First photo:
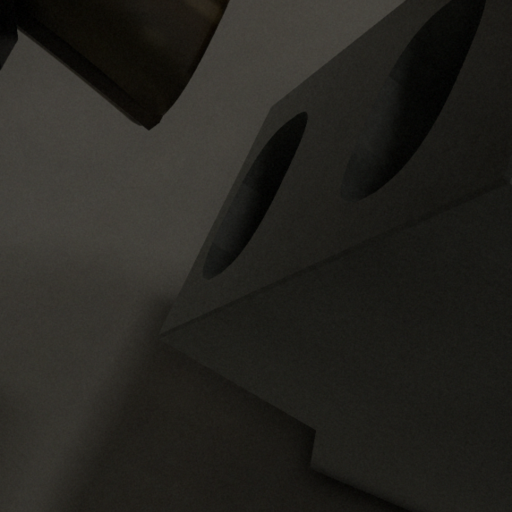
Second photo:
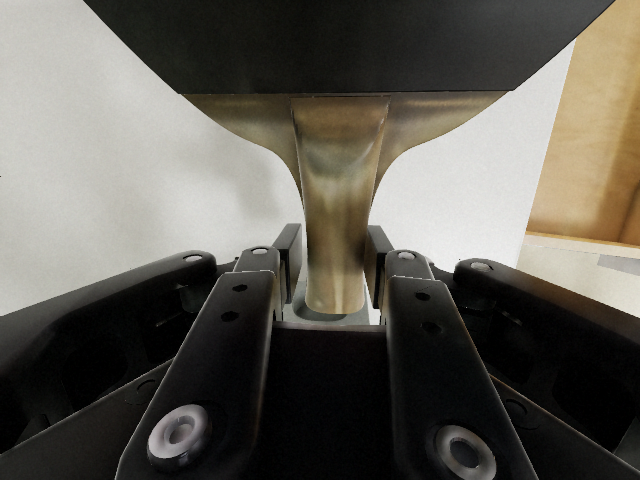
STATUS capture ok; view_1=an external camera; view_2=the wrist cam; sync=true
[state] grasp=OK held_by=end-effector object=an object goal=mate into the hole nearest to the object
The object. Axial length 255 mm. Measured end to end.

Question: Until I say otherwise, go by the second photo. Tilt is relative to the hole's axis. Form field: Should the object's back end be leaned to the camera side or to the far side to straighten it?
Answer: The back end should be leaned 4° to the far side.
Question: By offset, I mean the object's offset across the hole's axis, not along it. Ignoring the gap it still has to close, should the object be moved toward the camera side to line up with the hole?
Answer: No
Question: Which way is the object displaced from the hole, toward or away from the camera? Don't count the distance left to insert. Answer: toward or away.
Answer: toward
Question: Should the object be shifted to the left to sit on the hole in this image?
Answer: Yes
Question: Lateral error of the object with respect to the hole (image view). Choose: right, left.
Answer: Right
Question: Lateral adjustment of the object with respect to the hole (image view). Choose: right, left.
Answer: Left
